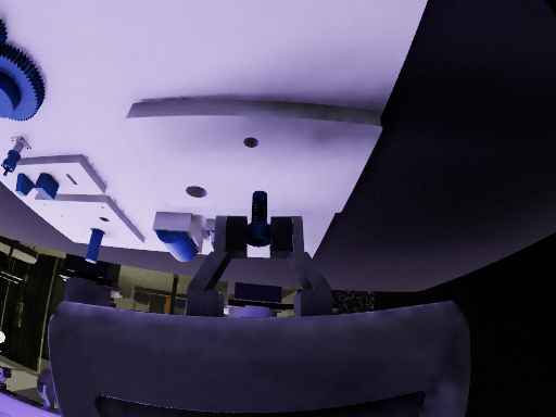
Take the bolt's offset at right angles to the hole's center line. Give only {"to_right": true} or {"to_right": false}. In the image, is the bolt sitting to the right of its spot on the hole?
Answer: {"to_right": true}
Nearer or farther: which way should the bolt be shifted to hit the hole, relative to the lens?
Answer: Nearer
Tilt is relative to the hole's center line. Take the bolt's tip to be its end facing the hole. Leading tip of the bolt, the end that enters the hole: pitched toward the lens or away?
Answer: Away
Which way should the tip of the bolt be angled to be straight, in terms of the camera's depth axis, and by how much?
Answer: Toward the camera, 5°
